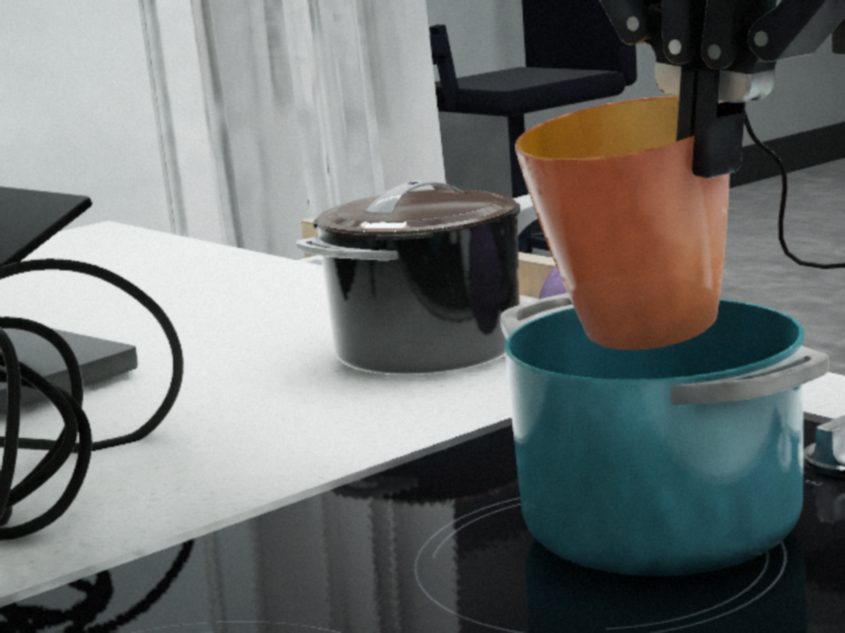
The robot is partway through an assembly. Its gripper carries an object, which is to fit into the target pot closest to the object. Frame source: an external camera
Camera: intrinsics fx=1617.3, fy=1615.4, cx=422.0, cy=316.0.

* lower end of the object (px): (651, 325)
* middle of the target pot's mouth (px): (652, 335)
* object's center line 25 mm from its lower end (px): (641, 264)
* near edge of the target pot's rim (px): (654, 379)
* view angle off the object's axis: 69°
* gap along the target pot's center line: 4.4 mm
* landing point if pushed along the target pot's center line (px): (652, 336)
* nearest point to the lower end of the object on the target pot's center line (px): (651, 324)
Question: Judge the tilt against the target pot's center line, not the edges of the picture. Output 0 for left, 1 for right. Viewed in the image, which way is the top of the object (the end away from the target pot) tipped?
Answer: 0
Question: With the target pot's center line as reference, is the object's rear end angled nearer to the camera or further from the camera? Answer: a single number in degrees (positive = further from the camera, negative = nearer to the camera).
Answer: -6
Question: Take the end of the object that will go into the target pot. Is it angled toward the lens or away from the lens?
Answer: Away from the lens
